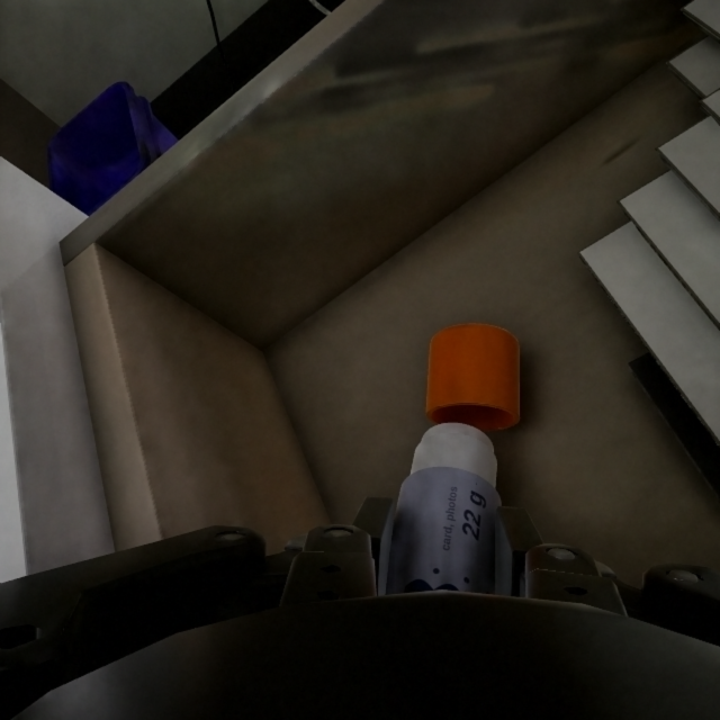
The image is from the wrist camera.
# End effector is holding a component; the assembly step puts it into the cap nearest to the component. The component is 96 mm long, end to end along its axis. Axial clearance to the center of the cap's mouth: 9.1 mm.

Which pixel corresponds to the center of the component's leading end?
(456, 447)
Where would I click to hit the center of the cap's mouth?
(472, 418)
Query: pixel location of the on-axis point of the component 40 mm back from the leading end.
(439, 572)
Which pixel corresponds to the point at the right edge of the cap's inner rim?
(514, 420)
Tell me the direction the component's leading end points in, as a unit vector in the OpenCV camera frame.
[0.21, -0.65, 0.73]
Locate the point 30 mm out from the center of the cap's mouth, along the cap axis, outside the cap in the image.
(469, 523)
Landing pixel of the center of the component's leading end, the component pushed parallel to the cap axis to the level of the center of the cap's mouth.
(458, 417)
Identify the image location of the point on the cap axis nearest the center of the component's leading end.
(471, 448)
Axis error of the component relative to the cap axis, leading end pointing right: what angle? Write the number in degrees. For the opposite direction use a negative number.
+4.1
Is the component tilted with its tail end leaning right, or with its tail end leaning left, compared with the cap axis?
Left
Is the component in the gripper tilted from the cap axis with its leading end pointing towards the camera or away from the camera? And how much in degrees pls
Away, 26.6 deg
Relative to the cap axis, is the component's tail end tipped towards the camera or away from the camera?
Towards
